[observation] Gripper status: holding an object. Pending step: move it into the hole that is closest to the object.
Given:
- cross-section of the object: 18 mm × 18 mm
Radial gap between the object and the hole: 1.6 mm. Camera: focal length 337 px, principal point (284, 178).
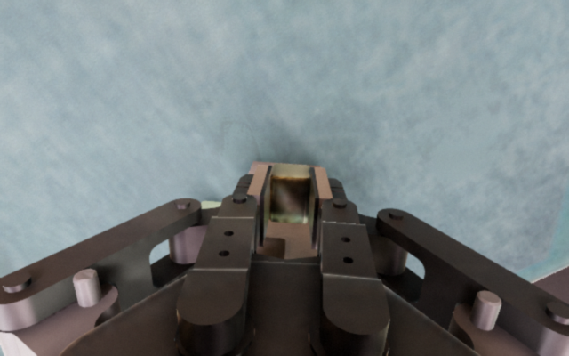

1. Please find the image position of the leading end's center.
(288, 214)
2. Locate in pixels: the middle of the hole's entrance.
(264, 247)
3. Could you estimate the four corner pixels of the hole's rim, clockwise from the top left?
(247, 235), (285, 238), (284, 261), (241, 258)
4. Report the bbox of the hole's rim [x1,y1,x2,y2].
[241, 235, 285, 261]
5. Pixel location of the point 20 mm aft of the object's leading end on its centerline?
(291, 176)
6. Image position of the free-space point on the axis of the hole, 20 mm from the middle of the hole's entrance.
(266, 213)
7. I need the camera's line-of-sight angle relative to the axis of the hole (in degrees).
57°
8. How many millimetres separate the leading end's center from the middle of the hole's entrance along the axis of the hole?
23 mm
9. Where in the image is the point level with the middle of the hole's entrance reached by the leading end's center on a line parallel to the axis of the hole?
(286, 253)
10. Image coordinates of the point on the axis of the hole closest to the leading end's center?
(266, 208)
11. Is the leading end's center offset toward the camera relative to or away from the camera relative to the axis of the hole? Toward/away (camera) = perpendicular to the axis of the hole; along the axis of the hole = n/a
Toward
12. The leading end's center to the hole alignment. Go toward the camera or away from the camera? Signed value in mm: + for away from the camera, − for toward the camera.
5
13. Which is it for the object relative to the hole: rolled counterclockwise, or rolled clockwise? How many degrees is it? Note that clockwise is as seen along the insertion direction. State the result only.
Clockwise, 1°
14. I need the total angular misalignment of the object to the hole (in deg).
1°
